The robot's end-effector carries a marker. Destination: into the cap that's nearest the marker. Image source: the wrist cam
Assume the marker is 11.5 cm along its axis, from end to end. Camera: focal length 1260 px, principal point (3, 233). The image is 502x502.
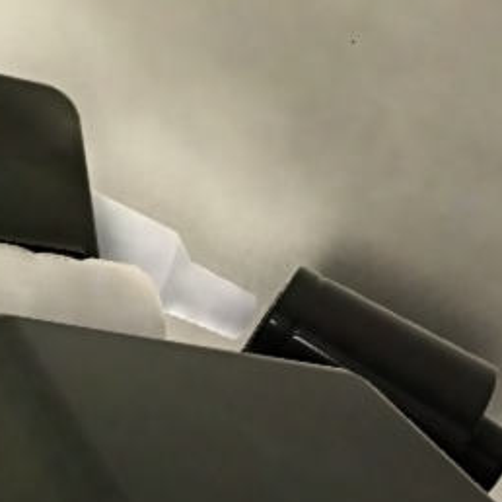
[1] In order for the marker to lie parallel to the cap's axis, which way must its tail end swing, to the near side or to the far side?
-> far side
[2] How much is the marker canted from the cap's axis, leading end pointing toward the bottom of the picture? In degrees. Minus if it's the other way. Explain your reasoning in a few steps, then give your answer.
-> Leading end at (251, 321)
10 mm back along its center line: (170, 282)
If it were straight, that would be at (172, 271)
The difference has a component of 11.3 px toward the bottom of the picture
At about 9.25 px/mm, that's 11.3 / 9.25 = 1.2 mm
Its tail end leans asin(1.2 / 10) = 7° that way, so its leading end points toward the top of the picture
Answer: -7
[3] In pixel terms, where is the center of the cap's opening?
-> (260, 323)
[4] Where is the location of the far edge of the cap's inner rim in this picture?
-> (259, 322)
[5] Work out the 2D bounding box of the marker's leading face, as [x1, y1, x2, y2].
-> [238, 298, 264, 343]
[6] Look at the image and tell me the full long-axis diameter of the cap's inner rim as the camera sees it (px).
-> 101 px
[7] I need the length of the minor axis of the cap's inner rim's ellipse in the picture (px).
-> 3 px
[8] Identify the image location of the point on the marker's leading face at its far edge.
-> (243, 317)
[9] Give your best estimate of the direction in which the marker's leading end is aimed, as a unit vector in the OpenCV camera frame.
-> [0.90, 0.42, 0.15]
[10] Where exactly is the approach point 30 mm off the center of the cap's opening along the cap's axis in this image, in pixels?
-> (30, 176)
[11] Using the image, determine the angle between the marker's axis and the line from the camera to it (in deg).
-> 70°
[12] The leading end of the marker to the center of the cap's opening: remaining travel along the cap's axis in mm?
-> 1.0 mm
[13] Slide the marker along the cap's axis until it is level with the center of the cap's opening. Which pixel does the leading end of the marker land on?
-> (259, 325)
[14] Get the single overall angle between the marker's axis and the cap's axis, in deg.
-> 21°
